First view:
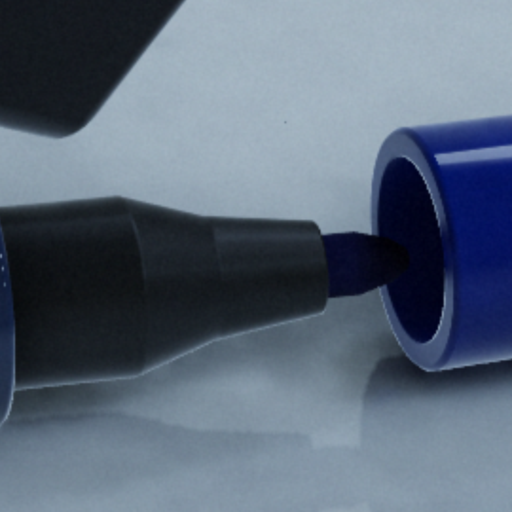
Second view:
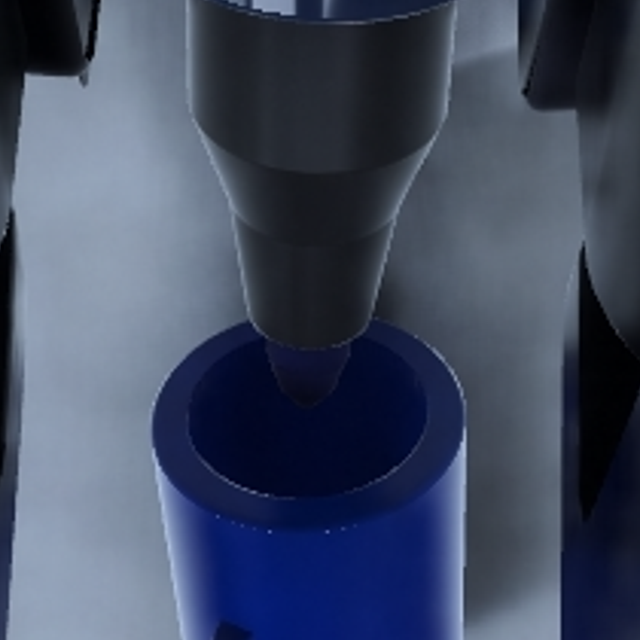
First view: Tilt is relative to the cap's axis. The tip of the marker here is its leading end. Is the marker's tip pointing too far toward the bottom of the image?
Yes
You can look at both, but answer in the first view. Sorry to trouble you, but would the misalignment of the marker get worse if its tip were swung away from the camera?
No
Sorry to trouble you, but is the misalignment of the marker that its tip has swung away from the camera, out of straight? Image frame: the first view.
No
